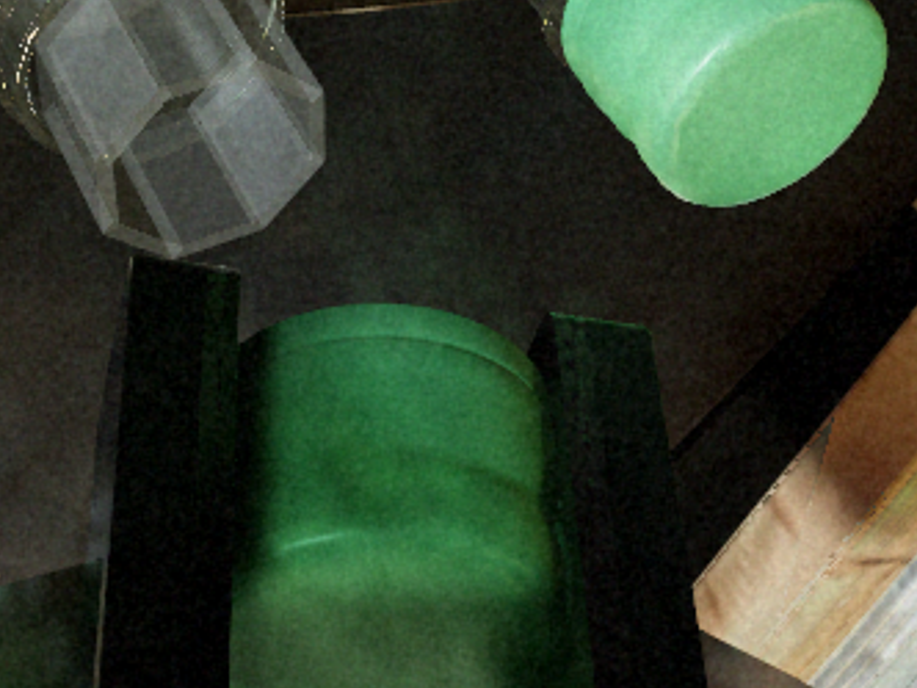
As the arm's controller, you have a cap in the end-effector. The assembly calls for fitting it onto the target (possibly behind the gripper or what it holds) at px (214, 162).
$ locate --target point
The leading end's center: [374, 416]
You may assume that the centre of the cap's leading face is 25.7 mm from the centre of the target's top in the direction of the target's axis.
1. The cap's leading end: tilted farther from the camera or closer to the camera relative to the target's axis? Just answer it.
Farther
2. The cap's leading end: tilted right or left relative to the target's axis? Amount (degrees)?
23° right
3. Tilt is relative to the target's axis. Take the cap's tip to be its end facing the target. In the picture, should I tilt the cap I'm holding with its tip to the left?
Yes
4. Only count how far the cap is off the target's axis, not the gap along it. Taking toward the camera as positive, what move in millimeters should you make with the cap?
3 mm
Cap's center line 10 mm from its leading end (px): [376, 536]
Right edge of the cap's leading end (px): [544, 376]
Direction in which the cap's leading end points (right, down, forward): [-0.04, -0.65, 0.76]
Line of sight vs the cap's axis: 52°
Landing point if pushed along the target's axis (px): [237, 180]
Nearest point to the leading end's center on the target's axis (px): [350, 399]
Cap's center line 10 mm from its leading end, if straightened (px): [436, 524]
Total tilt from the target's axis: 24°
